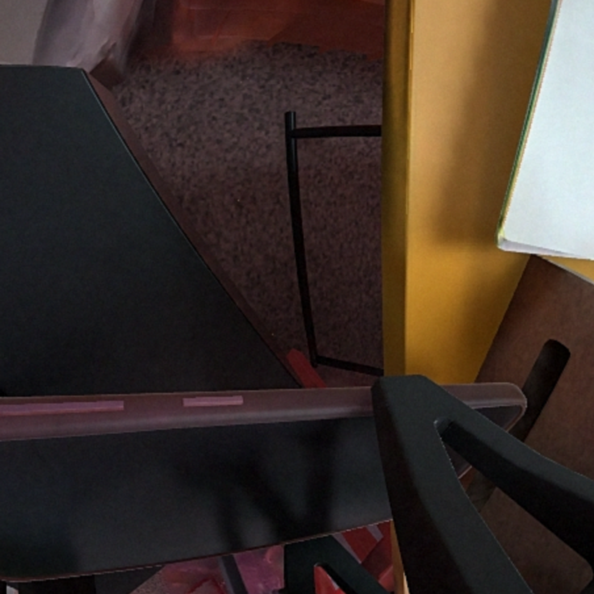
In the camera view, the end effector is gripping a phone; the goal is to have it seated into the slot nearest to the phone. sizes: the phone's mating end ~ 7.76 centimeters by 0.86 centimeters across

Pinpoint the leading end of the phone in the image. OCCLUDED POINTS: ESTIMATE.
[468, 457]
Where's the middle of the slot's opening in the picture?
[511, 435]
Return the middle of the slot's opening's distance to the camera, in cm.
15.3 cm
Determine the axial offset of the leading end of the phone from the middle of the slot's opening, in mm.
16
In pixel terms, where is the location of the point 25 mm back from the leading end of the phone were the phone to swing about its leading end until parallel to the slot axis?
[416, 469]
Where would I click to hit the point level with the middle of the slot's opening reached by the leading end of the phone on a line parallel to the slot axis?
[495, 450]
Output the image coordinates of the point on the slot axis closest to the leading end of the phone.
[485, 441]
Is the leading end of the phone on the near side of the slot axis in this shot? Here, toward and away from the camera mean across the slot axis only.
no
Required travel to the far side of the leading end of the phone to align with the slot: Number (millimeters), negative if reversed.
-10
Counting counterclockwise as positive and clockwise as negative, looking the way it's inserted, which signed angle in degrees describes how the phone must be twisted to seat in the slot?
15°
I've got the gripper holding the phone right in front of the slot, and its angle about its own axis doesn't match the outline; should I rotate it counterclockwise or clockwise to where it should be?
Rotate it 15° counterclockwise.
